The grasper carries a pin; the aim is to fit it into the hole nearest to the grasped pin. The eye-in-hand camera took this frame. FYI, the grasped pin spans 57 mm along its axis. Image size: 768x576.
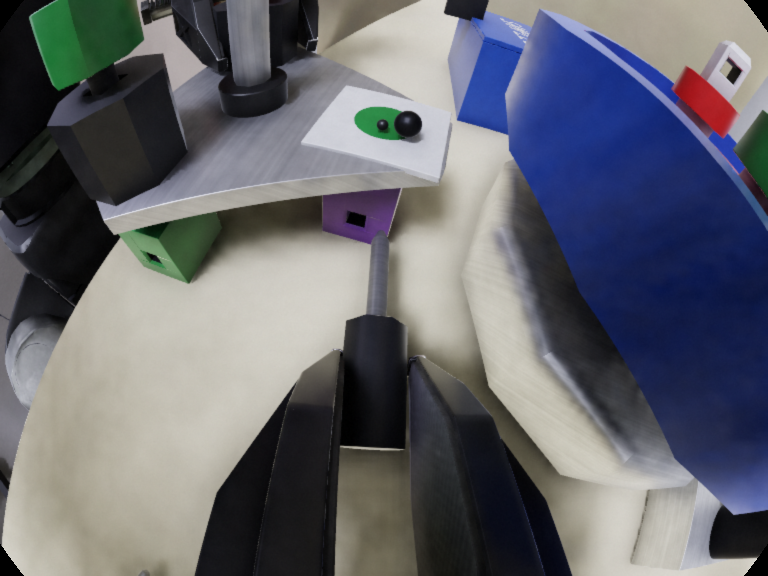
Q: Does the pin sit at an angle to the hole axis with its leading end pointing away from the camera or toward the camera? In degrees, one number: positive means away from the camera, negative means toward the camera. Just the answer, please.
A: 4

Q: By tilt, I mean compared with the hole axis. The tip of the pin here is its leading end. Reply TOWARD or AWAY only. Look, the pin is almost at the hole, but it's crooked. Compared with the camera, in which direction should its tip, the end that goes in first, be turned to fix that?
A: TOWARD
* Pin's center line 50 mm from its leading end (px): (370,416)
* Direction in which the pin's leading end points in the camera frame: [0.04, -0.86, 0.51]

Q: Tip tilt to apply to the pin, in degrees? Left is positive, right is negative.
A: -11°
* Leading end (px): (381,231)
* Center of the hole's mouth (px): (355,220)
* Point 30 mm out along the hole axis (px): (322,303)
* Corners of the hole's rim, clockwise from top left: (346,211), (365,216), (364,229), (345,224)
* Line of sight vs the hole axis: 51°
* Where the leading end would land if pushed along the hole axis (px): (386,215)

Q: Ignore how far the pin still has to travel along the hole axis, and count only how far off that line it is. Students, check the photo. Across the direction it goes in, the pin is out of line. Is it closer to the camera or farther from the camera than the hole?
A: Closer

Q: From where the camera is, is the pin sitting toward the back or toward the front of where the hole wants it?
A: front
